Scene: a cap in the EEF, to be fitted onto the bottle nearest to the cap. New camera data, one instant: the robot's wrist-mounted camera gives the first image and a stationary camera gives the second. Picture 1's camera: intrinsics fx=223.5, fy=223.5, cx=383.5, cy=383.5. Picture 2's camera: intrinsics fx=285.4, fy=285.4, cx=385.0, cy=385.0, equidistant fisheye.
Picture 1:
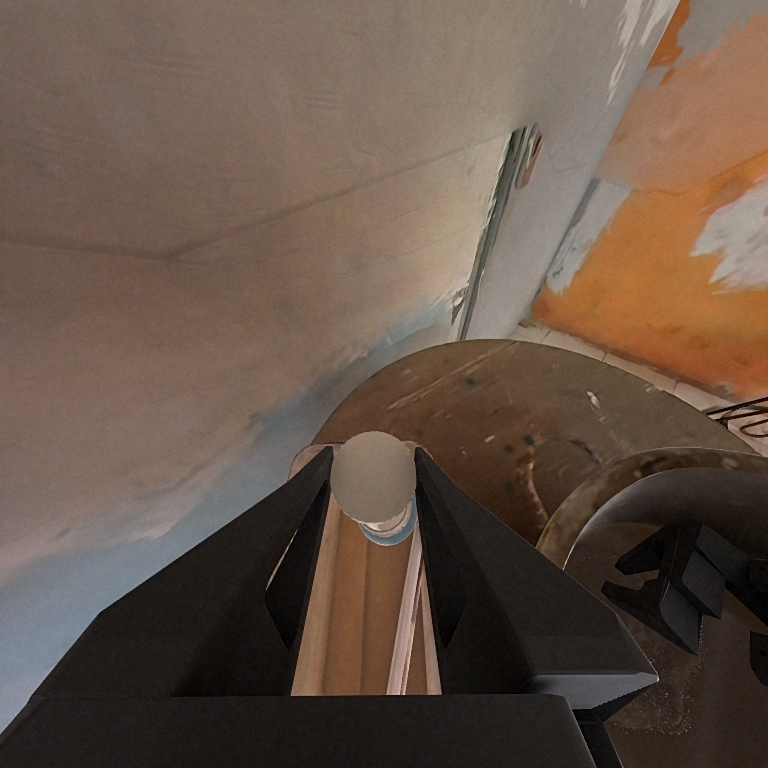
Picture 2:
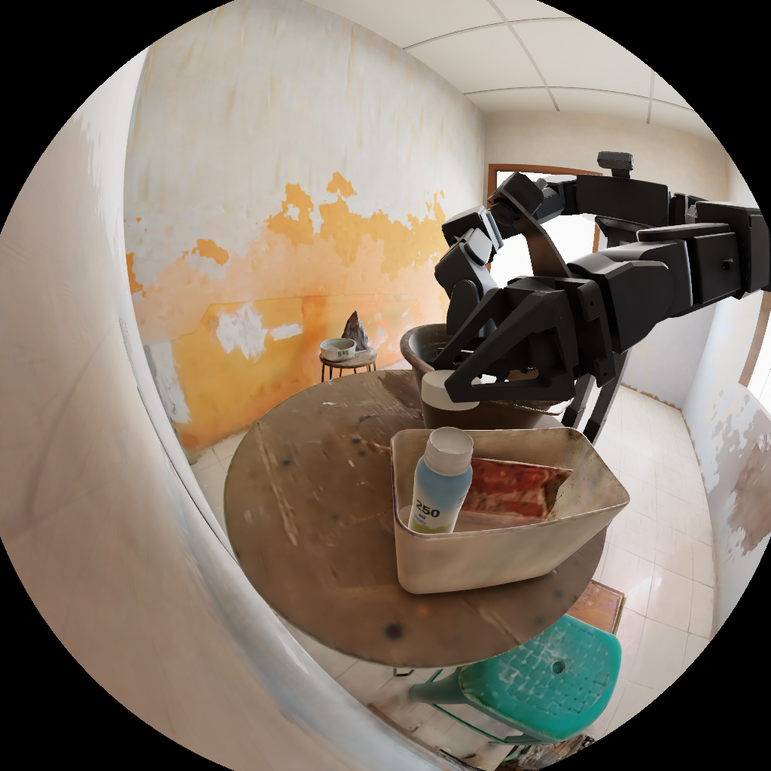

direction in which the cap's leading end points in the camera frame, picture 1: [-0.03, 0.57, 0.82]
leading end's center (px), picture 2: [450, 397]
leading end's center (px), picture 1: [373, 478]
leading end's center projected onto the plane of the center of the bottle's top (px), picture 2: [443, 439]
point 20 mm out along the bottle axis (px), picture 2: [455, 418]
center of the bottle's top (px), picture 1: [381, 501]
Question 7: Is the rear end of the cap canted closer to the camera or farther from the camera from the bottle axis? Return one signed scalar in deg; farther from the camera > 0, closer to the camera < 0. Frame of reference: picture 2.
+7
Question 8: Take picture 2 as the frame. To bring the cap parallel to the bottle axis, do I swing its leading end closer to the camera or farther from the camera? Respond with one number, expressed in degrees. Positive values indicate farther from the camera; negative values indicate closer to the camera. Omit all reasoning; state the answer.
+7
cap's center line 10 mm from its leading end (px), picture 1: [373, 473]
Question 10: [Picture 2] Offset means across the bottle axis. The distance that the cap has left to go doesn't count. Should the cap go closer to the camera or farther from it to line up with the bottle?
Farther
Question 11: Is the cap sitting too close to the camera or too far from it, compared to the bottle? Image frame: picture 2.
Too close
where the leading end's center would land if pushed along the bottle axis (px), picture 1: [381, 489]
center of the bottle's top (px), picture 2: [451, 439]
